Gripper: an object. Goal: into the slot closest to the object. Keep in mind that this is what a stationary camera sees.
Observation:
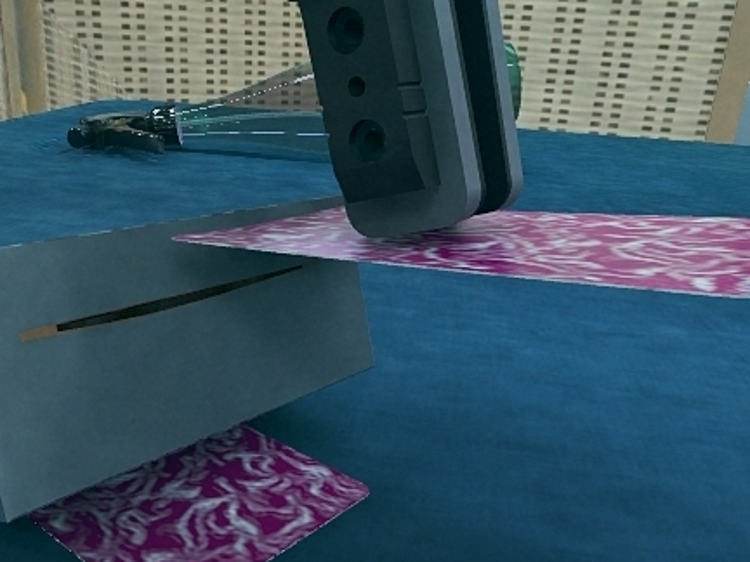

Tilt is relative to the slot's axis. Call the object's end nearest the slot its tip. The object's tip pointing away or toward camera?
toward
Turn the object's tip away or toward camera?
away
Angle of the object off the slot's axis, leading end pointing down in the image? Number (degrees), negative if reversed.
-11
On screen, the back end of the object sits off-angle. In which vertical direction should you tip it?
Up
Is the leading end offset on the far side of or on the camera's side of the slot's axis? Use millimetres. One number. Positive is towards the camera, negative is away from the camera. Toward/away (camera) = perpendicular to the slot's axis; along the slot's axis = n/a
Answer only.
-18
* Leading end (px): (270, 220)
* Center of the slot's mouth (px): (197, 296)
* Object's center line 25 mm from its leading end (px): (380, 227)
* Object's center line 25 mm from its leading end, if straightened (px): (371, 201)
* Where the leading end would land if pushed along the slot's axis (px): (258, 223)
